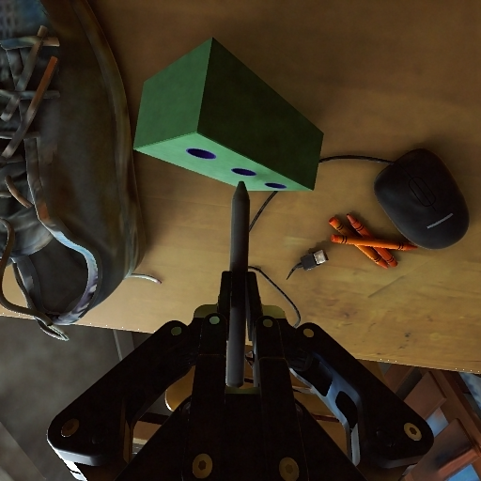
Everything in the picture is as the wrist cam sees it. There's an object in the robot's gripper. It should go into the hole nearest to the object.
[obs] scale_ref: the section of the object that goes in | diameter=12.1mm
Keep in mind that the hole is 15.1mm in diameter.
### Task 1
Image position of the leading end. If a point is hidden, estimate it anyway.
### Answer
(241, 180)

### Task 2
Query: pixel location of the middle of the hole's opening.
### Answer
(243, 172)

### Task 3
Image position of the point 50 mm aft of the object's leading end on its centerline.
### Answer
(239, 257)

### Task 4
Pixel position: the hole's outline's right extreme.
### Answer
(255, 174)

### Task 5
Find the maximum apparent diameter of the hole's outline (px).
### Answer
23 px

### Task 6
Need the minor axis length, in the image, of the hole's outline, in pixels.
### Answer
6 px

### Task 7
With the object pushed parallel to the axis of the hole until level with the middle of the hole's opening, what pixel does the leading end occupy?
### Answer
(243, 172)

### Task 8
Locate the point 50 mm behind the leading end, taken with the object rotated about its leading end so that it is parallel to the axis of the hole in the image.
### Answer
(228, 256)

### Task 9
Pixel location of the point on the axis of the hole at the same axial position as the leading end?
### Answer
(242, 180)

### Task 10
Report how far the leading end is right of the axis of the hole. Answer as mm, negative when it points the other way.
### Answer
-0.5

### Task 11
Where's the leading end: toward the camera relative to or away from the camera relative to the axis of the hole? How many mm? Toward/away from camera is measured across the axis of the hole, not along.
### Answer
Hard to tell from this view: probably between 1.0 mm toward and 10.0 mm away. A closer look or another angle would help.

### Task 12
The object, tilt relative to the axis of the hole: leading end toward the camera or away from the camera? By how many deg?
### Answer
away, 1 deg

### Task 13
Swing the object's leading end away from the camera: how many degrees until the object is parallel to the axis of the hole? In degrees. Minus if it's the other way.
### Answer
-1

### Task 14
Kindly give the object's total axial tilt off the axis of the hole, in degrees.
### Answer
8 deg
